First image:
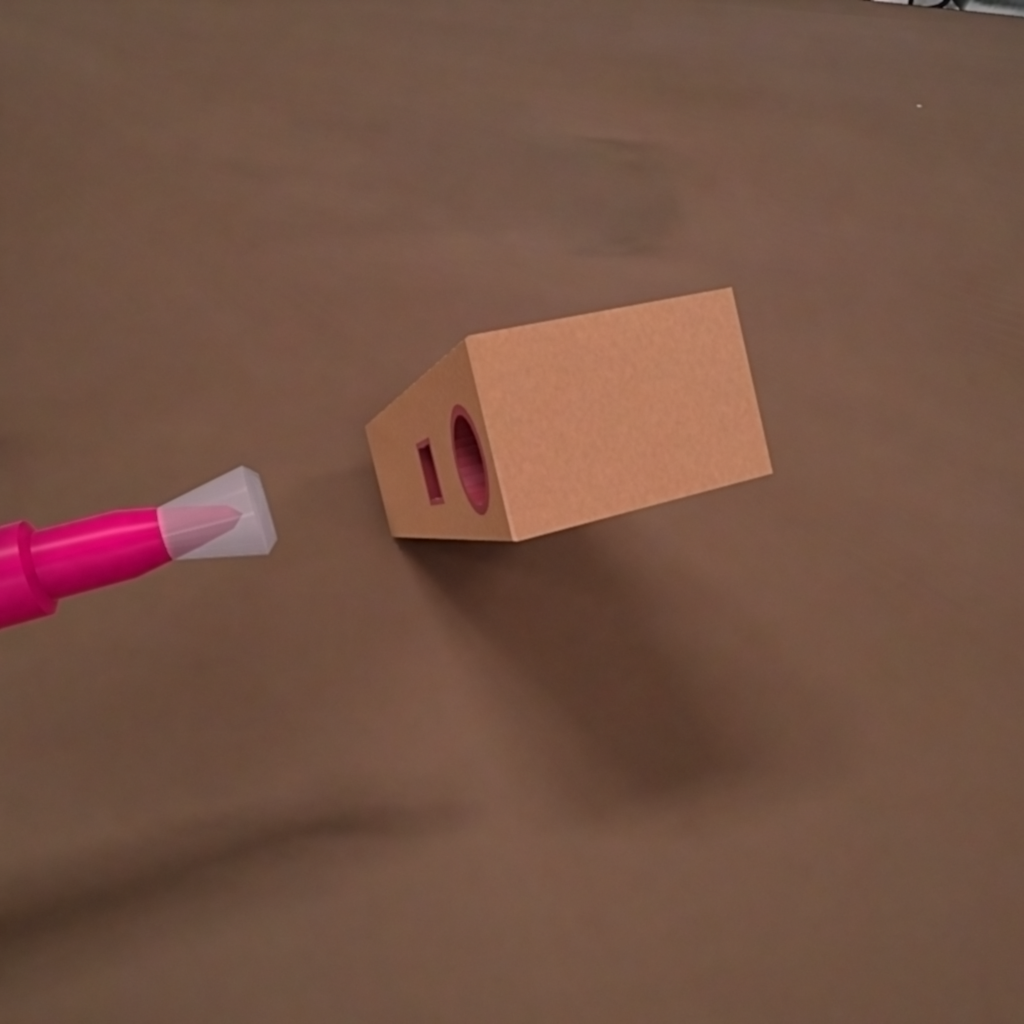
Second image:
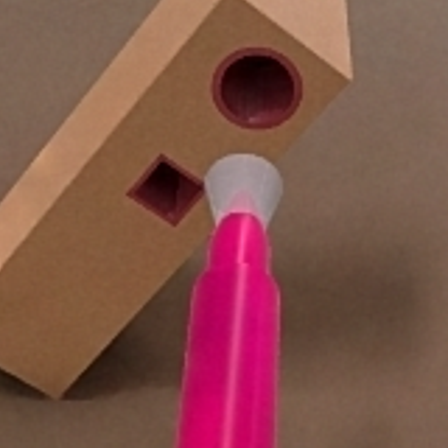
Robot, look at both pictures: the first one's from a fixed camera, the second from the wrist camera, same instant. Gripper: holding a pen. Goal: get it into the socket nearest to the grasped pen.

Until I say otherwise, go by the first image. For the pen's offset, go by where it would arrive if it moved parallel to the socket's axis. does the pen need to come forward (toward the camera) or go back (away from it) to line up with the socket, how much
forward, 2.9 mm
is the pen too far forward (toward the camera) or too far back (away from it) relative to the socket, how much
too far back, 2.9 mm
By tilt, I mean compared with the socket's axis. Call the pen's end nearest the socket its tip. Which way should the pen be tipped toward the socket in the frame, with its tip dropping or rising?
dropping
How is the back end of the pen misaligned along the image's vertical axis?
Tilted down
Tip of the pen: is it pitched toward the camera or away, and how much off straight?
Toward, 3°
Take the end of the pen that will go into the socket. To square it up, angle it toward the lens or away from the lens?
Away from the lens
